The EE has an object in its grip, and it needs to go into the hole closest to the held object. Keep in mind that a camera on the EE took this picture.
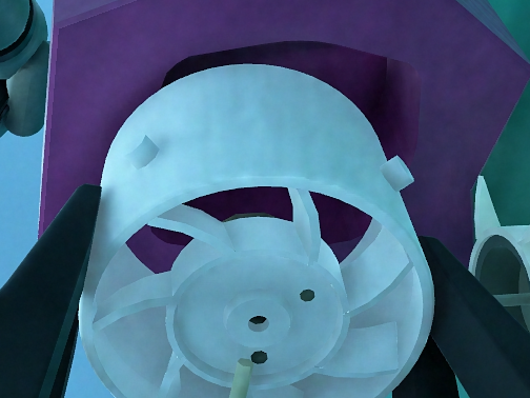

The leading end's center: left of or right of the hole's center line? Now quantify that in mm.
Left, 7 mm

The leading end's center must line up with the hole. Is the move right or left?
Right

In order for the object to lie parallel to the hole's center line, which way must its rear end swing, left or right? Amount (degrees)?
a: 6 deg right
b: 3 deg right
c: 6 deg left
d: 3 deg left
b

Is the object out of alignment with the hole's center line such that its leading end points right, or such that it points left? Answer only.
Right

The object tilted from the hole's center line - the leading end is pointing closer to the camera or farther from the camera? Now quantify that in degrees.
Farther, 13 deg

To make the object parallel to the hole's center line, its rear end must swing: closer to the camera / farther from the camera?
Farther

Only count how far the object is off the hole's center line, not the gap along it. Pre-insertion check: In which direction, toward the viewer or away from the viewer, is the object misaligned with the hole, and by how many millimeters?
Toward the viewer, 1 mm

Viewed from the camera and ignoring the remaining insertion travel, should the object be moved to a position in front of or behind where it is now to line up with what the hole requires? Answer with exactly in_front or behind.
behind
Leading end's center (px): [245, 194]
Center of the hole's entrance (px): [279, 159]
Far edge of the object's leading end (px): [271, 301]
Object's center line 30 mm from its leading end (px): [257, 309]
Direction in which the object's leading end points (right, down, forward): [-0.06, -0.49, 0.87]
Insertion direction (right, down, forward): [-0.15, -0.65, 0.74]
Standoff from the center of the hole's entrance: 8 mm
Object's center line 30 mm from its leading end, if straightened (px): [275, 336]
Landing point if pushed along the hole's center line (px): [239, 163]
